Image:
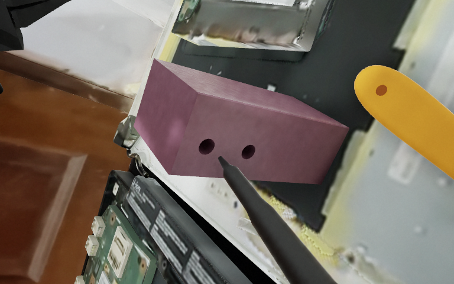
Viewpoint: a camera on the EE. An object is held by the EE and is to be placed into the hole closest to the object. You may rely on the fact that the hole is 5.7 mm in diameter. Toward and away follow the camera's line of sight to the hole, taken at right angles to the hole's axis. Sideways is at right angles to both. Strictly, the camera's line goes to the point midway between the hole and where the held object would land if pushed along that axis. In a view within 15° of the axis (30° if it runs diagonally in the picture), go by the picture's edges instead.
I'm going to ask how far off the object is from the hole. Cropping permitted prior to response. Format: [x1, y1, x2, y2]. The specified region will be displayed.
[180, 120, 310, 250]
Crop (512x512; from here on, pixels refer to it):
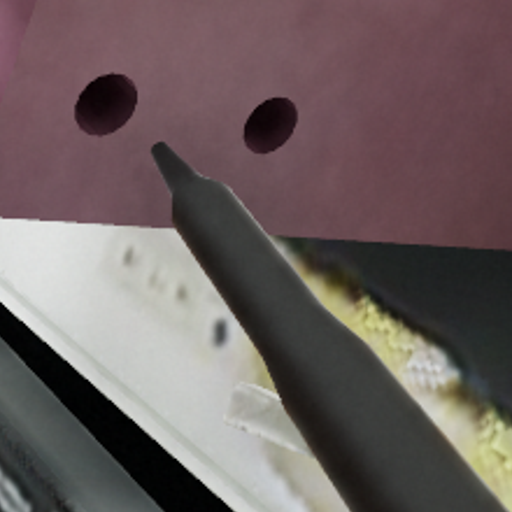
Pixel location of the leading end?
(158, 149)
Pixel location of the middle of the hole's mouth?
(106, 105)
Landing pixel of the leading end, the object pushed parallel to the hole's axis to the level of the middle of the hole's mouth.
(92, 83)
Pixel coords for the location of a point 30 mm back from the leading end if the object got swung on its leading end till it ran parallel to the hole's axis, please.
(409, 398)
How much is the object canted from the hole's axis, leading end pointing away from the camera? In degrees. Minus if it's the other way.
-4
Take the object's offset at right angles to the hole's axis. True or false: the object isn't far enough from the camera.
True
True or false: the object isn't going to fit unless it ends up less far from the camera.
False
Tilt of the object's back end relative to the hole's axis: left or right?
left
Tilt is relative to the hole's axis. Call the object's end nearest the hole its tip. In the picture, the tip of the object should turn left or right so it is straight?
left
